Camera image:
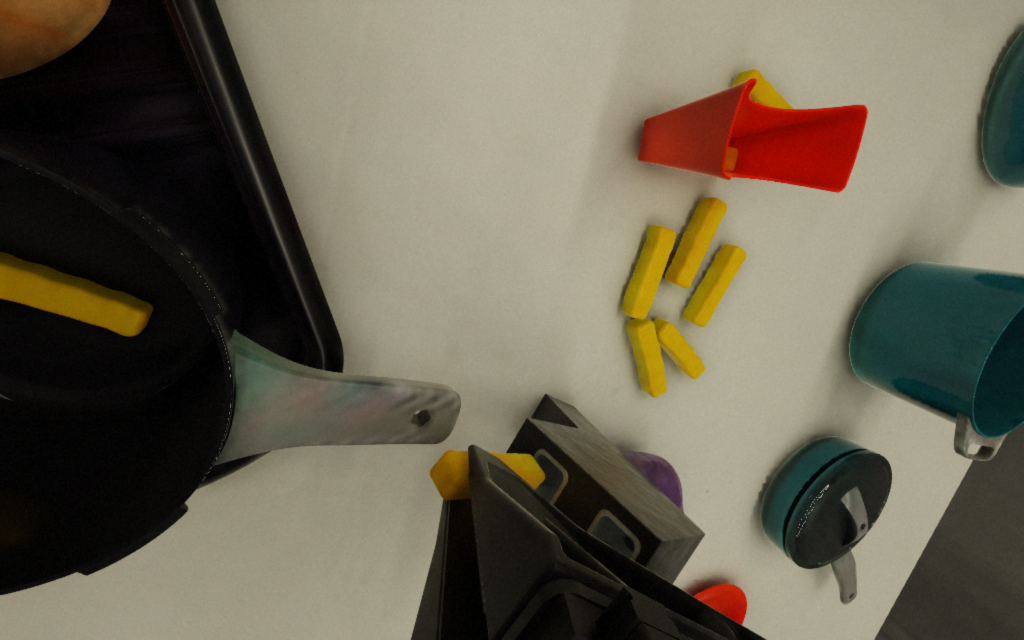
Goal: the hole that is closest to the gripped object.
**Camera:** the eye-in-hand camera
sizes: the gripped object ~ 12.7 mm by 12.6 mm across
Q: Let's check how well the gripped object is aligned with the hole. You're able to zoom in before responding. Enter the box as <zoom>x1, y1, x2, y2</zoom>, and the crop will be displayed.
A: <zoom>480, 420, 590, 530</zoom>
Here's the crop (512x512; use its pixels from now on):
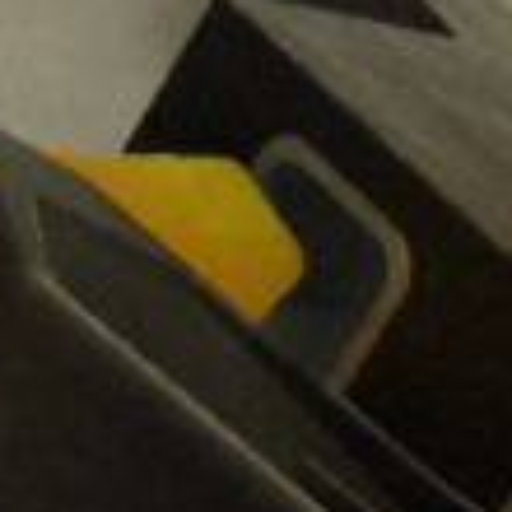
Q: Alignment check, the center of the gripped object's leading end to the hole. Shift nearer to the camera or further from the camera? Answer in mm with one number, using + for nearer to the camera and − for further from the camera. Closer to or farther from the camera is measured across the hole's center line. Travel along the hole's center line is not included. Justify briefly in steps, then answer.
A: Leading end at x=245, y=254, hole at x=295, y=276
Gap along the axis ≈ 2.1 mm
Pushed straight in, it lands at x=259, y=255
Its miss has a component of 36.9 px further from the camera
Scale that way ≈ 9.32 px/mm
Offset = 36.9 / 9.32 = 4.0 mm
=> 4.0
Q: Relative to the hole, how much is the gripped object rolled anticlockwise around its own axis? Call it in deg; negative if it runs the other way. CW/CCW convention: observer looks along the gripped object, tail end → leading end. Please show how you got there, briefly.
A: Across its leading end, its midline runs from x=209, y=203 to x=282, y=306
Matched to the hole, that would run from x=202, y=212 to x=289, y=297
So it's rolled about 11° clockwise
=> -11
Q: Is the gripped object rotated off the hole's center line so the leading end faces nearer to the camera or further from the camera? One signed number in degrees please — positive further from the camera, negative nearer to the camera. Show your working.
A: Leading end at x=245, y=254
10 mm back along its center line: x=180, y=255
If it were straight, that would be at x=174, y=249
The difference has a component of 6.5 px nearer to the camera
At about 9.37 px/mm, that's 6.5 / 9.37 = 0.7 mm
Its tail end leans asin(0.7 / 10) = 4° that way, so its leading end points further from the camera
=> 4
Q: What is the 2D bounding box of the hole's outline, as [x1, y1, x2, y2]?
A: [195, 146, 401, 413]
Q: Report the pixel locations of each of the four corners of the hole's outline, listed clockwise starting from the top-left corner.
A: x=283, y=146, x=401, y=261, x=308, y=413, x=195, y=291
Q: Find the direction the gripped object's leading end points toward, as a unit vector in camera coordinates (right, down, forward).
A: [0.57, 0.25, 0.78]
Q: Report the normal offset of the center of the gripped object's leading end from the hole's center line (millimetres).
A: 4.3
